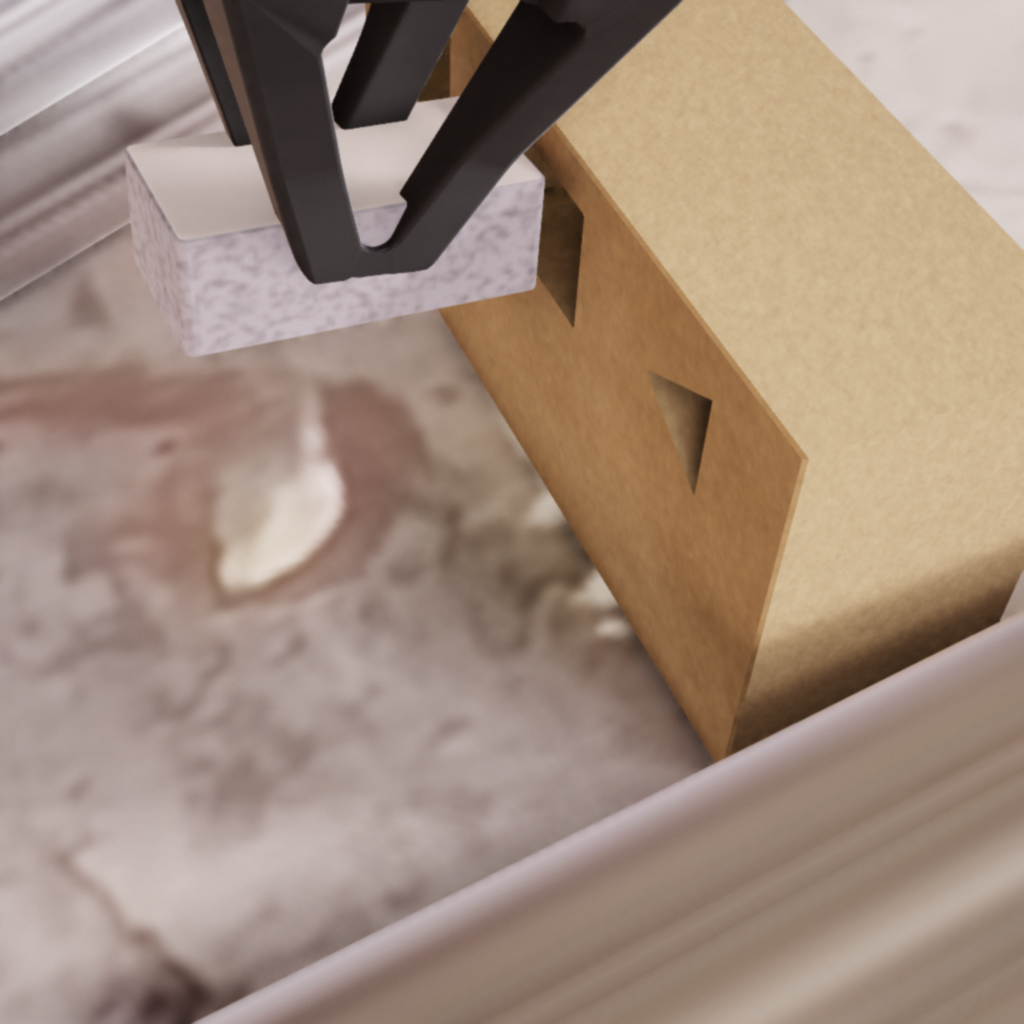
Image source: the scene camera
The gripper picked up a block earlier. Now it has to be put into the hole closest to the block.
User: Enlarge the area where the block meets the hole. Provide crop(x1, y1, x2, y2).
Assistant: crop(80, 0, 690, 610)
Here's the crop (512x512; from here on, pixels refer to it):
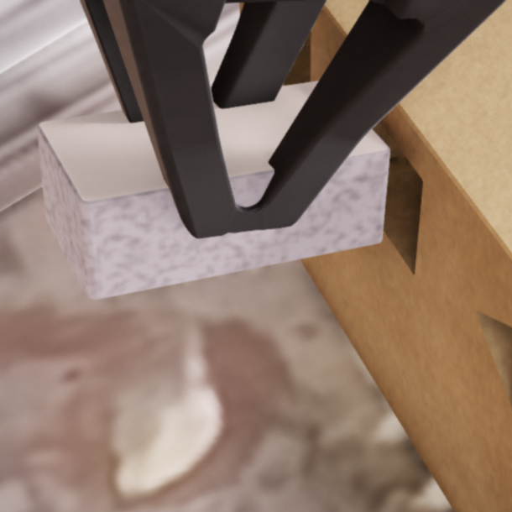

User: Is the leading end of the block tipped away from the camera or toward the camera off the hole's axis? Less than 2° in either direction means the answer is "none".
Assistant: away

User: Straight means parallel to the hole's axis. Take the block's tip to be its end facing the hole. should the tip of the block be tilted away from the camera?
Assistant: no

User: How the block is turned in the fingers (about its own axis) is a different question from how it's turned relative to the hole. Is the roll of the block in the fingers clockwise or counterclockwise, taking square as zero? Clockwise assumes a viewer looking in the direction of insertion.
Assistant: counterclockwise

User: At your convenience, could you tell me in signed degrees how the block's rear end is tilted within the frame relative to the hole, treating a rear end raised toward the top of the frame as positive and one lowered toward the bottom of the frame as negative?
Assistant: +4.5°

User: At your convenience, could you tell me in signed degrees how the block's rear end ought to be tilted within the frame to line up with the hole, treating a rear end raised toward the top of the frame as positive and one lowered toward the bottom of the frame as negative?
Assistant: -4.5°

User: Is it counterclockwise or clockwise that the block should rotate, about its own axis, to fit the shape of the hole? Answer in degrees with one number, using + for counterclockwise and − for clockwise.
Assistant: -8.2

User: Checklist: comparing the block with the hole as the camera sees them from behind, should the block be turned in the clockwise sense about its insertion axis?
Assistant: Yes

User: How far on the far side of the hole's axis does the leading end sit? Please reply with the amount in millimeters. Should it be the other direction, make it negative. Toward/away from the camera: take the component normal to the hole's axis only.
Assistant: -3.2

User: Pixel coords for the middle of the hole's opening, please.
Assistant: (380, 175)

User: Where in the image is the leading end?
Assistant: (355, 159)

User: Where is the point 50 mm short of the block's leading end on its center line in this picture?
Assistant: (104, 203)

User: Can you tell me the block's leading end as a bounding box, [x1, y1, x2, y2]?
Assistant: [321, 78, 393, 243]

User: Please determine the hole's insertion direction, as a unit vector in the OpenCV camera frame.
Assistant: [0.91, -0.30, 0.29]

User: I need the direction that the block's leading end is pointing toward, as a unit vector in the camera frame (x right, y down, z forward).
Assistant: [0.90, -0.23, 0.36]

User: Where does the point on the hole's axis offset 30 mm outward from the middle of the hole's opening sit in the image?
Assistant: (239, 214)

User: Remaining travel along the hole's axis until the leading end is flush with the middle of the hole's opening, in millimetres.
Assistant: 5.5 mm

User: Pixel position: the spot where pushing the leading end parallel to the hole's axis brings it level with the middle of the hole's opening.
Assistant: (380, 152)

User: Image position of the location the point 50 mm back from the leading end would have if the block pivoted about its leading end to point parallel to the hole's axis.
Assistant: (107, 225)
